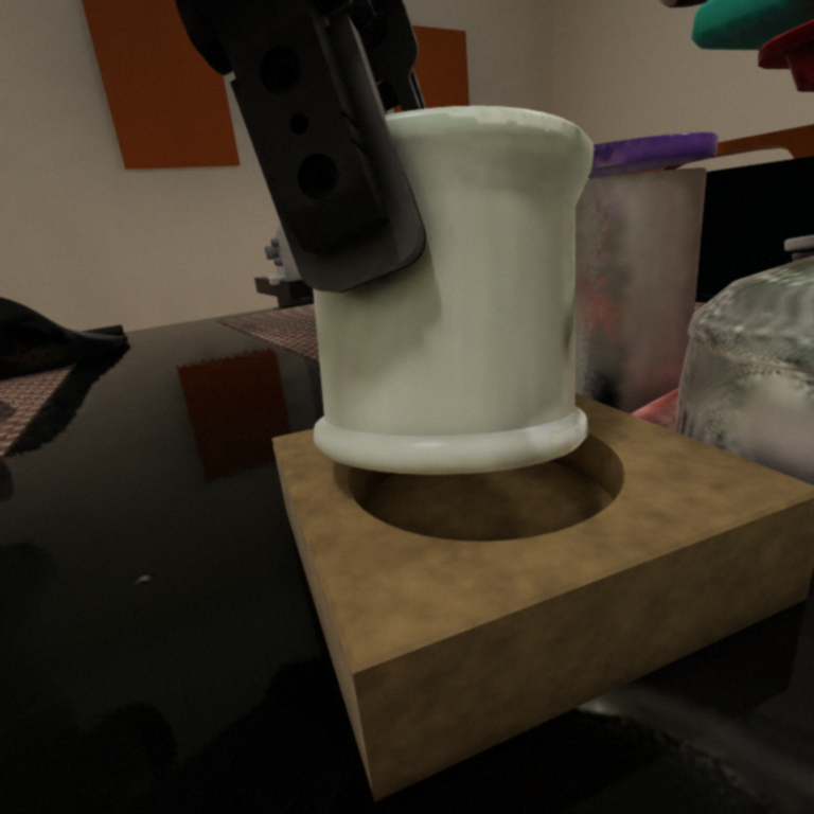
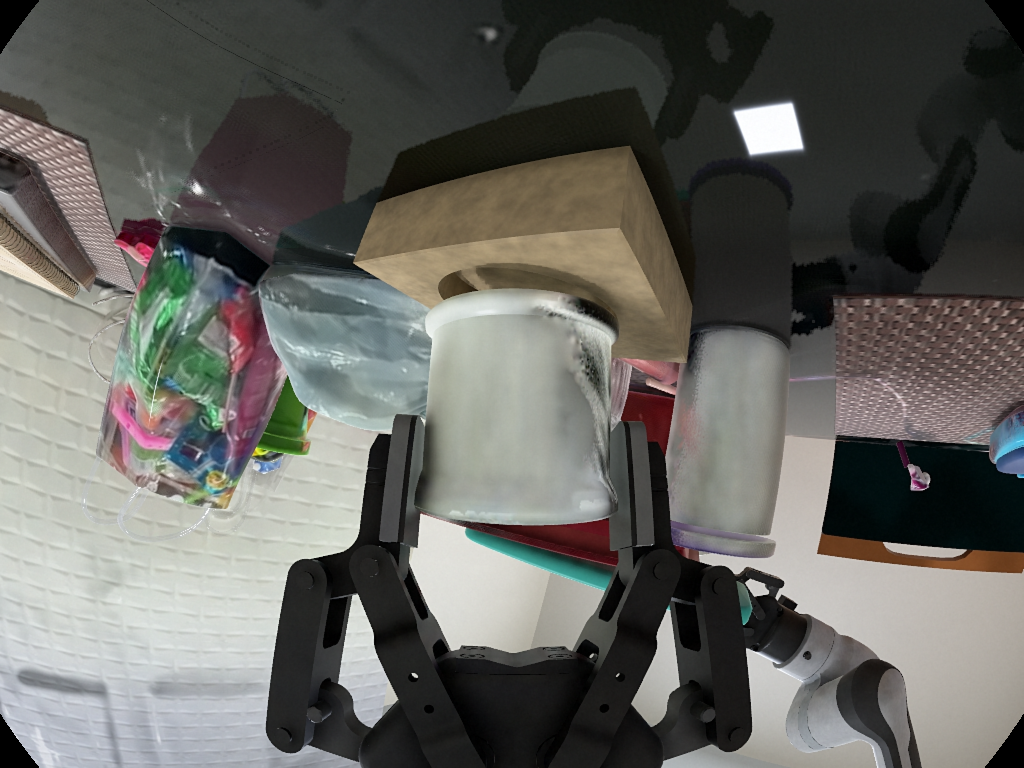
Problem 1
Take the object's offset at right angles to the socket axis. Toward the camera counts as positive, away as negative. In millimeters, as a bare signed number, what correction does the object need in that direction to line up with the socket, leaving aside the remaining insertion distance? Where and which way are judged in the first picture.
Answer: 0.6
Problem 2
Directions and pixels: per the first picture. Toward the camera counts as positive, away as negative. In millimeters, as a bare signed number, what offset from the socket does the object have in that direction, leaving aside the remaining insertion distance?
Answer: -0.6
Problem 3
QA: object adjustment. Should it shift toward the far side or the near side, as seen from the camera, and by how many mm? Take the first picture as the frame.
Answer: Near side, 0.6 mm
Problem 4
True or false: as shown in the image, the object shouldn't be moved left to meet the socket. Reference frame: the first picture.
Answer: True
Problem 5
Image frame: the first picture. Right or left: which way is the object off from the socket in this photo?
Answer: It's off to the left.
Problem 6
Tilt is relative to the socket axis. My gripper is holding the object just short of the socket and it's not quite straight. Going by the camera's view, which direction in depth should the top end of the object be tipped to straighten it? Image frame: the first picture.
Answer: Toward the camera
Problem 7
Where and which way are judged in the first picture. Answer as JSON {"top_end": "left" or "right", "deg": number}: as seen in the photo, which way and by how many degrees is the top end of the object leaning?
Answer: {"top_end": "right", "deg": 2}
